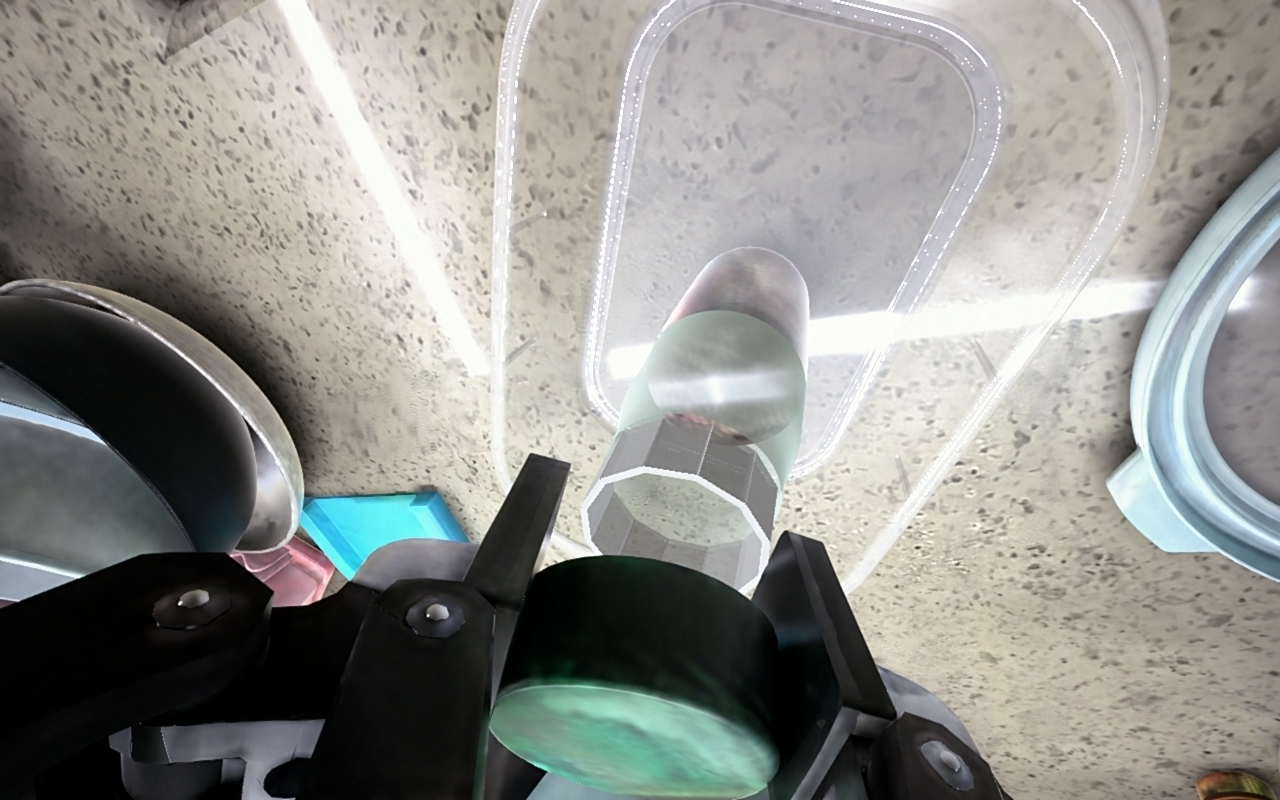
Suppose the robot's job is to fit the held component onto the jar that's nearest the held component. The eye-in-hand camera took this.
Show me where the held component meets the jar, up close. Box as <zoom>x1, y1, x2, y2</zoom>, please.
<zoom>450, 340, 870, 760</zoom>
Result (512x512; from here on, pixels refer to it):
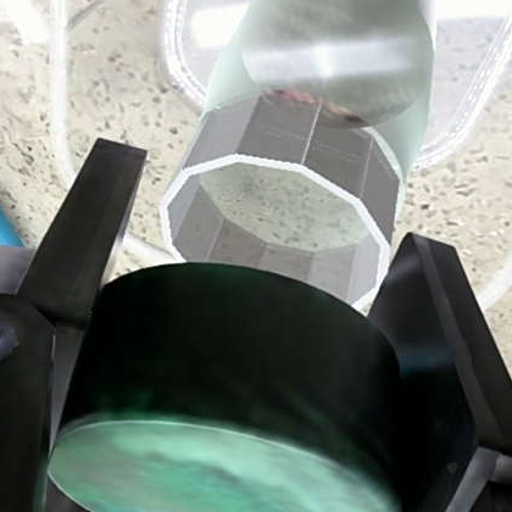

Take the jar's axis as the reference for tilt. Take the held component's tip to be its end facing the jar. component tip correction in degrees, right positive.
8

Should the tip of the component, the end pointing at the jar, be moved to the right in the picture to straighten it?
Yes

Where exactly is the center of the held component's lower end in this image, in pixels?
(237,355)

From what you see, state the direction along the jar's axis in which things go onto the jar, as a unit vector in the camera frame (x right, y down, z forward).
[0.28, -0.56, 0.78]

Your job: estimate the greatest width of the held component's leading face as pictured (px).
321 px

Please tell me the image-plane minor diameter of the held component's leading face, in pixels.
162 px

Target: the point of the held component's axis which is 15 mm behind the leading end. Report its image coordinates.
(217,480)

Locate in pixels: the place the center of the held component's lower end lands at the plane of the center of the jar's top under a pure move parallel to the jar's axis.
(271,245)

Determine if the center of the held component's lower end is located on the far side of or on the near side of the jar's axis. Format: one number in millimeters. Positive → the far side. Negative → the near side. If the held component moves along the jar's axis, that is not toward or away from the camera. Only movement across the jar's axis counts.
-0.2

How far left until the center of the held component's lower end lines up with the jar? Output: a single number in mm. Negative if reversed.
0.2

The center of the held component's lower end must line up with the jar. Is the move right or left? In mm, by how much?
Left, 0.2 mm

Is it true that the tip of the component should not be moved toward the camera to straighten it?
Yes

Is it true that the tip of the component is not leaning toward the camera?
No

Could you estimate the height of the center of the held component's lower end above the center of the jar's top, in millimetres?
18.8 mm

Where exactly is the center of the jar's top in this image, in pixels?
(269,246)
